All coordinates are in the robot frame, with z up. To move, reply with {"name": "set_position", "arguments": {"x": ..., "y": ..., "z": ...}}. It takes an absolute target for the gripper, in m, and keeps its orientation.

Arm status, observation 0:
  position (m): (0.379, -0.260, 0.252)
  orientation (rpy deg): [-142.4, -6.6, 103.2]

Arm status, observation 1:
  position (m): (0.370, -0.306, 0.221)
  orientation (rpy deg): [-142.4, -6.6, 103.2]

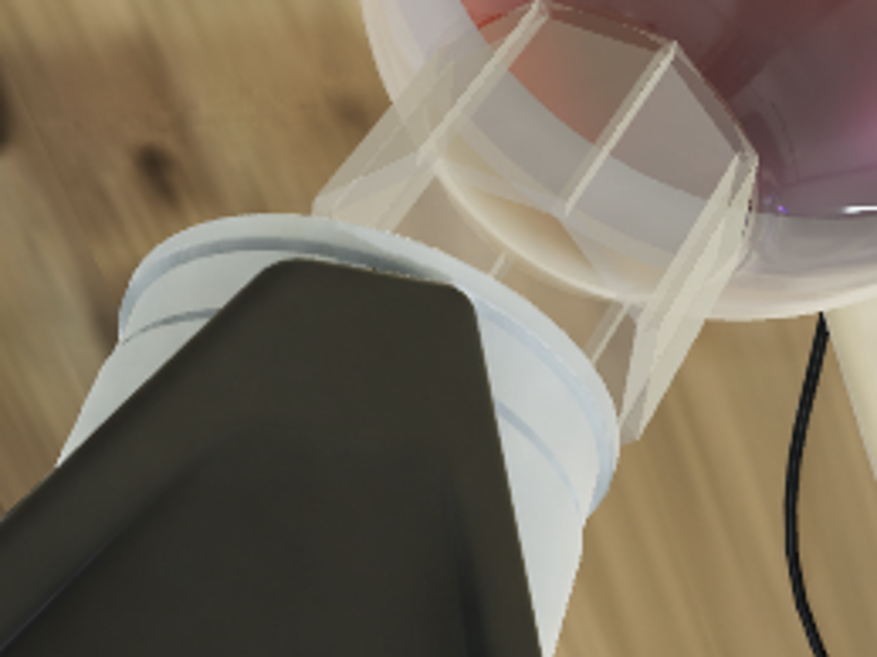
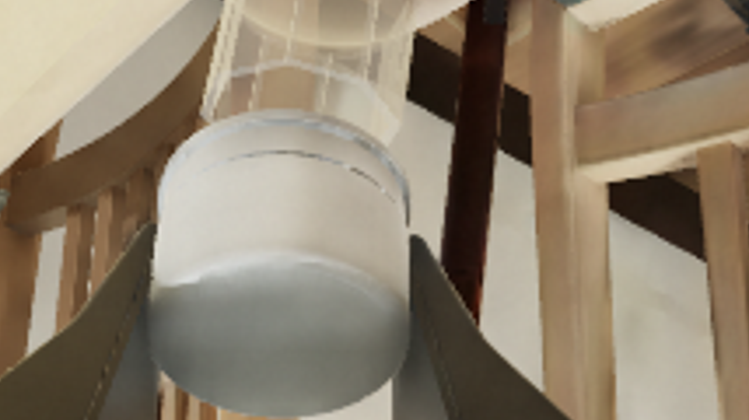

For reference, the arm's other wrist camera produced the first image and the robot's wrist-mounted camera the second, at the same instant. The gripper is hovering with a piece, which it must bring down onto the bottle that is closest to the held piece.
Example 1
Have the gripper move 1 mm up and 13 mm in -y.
{"name": "set_position", "arguments": {"x": 0.370, "y": -0.319, "z": 0.222}}

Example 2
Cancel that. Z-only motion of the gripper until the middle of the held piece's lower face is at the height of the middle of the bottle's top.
{"name": "set_position", "arguments": {"x": 0.370, "y": -0.306, "z": 0.211}}

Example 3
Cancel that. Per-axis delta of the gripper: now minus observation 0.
(-0.009, -0.046, -0.031)

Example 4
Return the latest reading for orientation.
[-142.4, -6.6, 103.2]
